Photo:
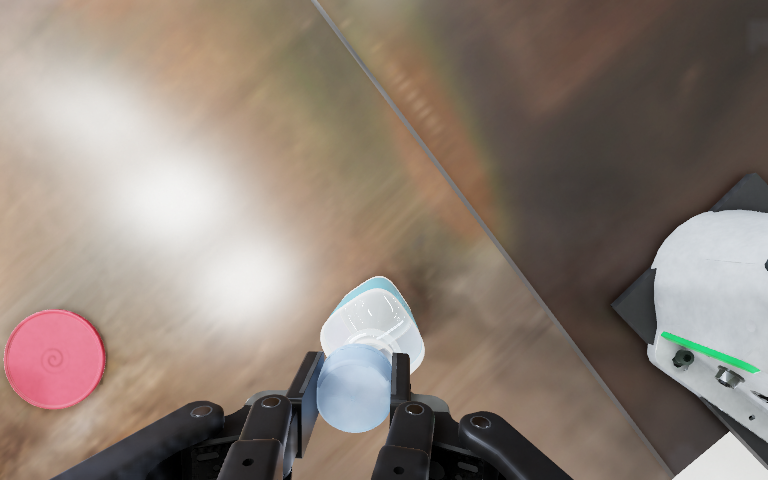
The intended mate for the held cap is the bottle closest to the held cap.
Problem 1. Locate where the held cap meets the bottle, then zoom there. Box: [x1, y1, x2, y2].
[260, 300, 400, 440]
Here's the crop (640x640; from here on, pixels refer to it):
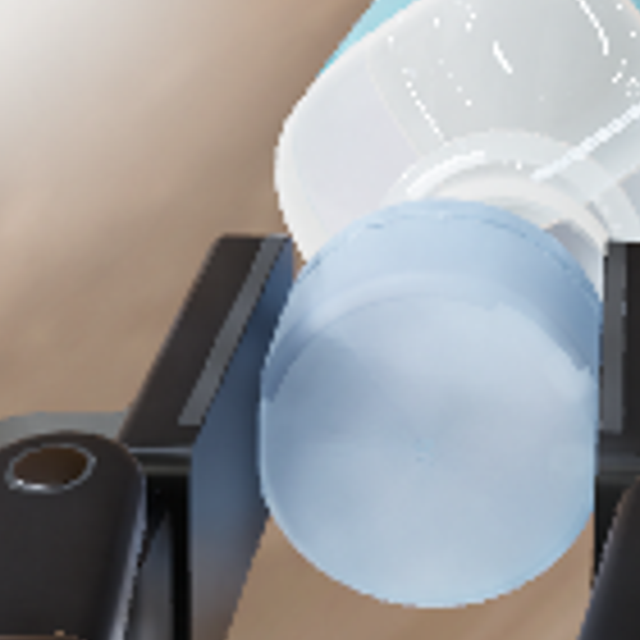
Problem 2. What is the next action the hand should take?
Tilt the held cap's rear end 9 deg closer to the camera, pivoting on its leading end. Shift the held cap 4.8 mm right and 2.5 mm farther from the camera. Then push it straight on.
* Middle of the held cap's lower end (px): (445, 354)
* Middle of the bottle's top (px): (500, 326)
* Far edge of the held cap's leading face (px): (422, 507)
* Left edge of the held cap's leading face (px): (279, 328)
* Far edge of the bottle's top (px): (480, 457)
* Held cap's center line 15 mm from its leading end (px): (428, 444)
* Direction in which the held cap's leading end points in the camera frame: [0.03, -0.15, 0.99]
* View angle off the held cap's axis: 29 deg
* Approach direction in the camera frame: [0.00, 0.00, 1.00]
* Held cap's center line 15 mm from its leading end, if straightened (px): (433, 417)
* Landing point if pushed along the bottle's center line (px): (457, 295)
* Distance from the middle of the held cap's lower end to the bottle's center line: 5.4 mm
